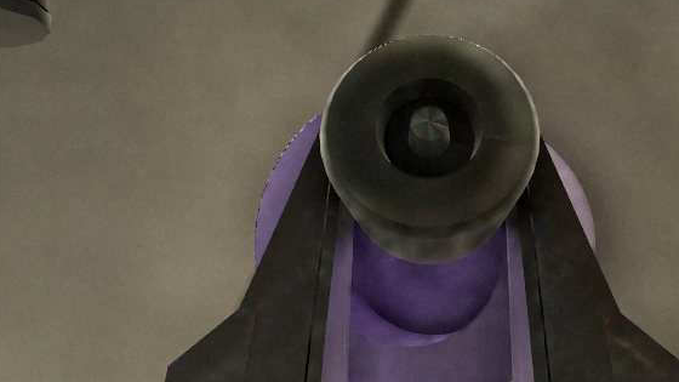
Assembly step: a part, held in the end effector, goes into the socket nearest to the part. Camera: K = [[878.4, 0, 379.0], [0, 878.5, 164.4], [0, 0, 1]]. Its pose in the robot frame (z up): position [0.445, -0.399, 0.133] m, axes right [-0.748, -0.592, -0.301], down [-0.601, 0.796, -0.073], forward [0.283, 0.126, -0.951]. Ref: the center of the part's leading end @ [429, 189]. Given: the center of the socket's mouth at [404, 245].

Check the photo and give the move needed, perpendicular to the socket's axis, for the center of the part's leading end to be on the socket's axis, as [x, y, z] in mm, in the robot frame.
[-0.9, 7.3, 0.0]
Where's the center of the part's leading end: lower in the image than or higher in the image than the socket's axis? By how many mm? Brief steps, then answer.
Leading end at [429, 189], socket at [404, 245]
Gap along the axis ≈ 3.1 mm
Pushed straight in, it lands at [436, 190]
Its miss has a component of 54.4 px up in the image
Scale that way ≈ 8.65 px/mm
Offset = 54.4 / 8.65 = 6.3 mm
Answer: higher, 6.3 mm
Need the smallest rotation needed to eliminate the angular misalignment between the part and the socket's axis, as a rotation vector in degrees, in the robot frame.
[-20, 1, 0]
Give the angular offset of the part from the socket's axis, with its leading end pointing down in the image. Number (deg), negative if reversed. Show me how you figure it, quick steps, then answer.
Leading end at [429, 189]
20 mm back along its center line: [428, 122]
If it were straight, that would be at [375, 179]
The difference has a component of 56.9 px up in the image
At about 11.0 px/mm, that's 56.9 / 11.0 = 5.2 mm
Its rear end leans asin(5.2 / 20) = 15° that way, so its leading end points down in the image
Answer: 15
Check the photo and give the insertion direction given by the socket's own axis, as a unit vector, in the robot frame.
[0.00, 0.00, -1.00]
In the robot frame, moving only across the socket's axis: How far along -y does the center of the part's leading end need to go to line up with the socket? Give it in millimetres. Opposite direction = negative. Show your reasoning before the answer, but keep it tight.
Move right ≈ -3.9 mm, along [-0.78, -0.62, 0.00]
Move down in the image ≈ 6.3 mm, along [-0.62, 0.78, 0.00]
y: -3.9 × -0.62 + 6.3 × 0.78 = 7.3 mm
Answer: -7.3
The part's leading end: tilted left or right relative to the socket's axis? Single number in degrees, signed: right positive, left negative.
-14
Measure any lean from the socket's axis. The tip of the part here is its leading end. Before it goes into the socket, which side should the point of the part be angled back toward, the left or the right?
It should be angled back toward the right.
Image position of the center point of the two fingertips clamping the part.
[428, 112]
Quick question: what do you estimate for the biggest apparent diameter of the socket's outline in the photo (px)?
201 px
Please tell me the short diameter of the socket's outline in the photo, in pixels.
191 px
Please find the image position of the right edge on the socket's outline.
[503, 245]
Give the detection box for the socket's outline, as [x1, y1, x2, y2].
[310, 145, 503, 347]
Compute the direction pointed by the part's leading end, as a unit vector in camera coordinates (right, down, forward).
[0.06, 0.33, 0.94]
